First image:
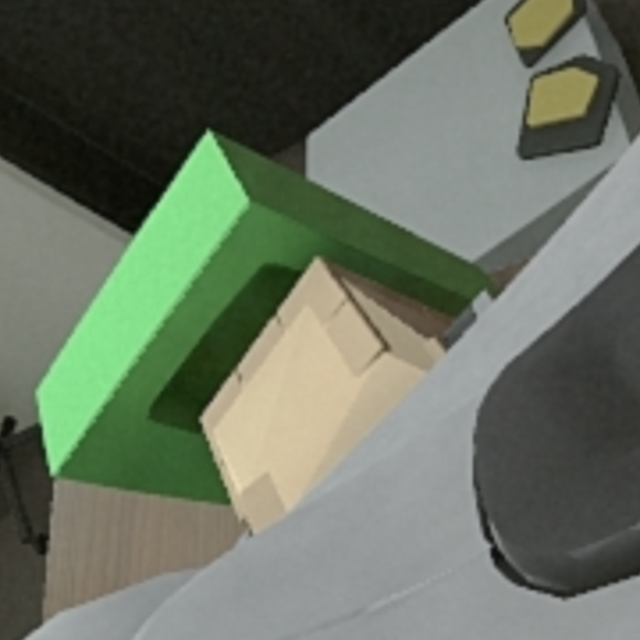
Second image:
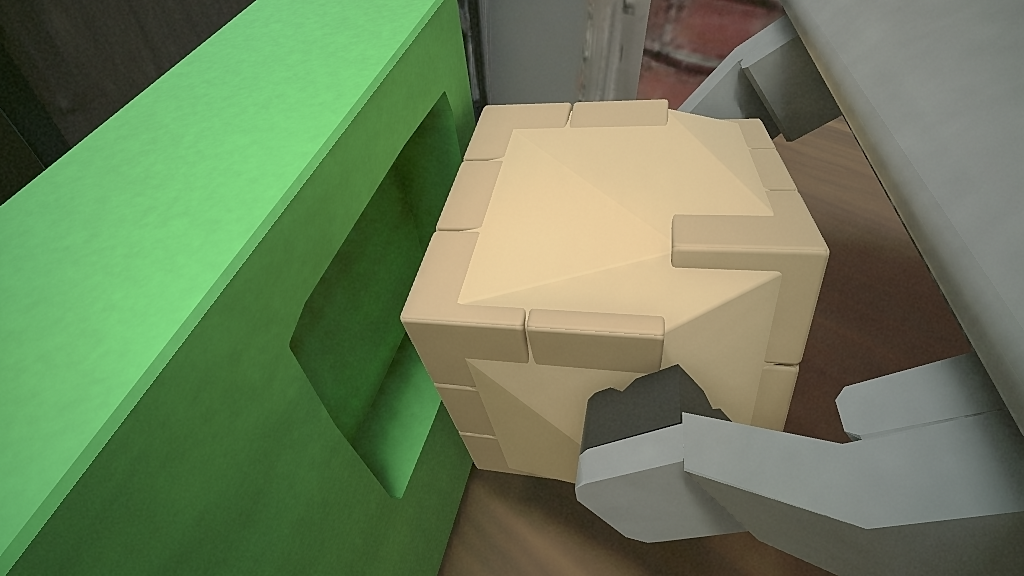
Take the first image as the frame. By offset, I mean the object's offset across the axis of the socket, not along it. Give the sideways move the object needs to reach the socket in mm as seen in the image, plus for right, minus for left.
-12 mm
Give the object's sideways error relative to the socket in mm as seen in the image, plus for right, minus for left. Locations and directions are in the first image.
+12 mm
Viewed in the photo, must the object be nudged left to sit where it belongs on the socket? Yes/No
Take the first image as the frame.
Yes
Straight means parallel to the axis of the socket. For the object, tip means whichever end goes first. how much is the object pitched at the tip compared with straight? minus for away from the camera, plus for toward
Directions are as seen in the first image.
-6°
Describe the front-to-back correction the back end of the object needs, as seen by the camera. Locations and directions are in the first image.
Leaning away from the camera
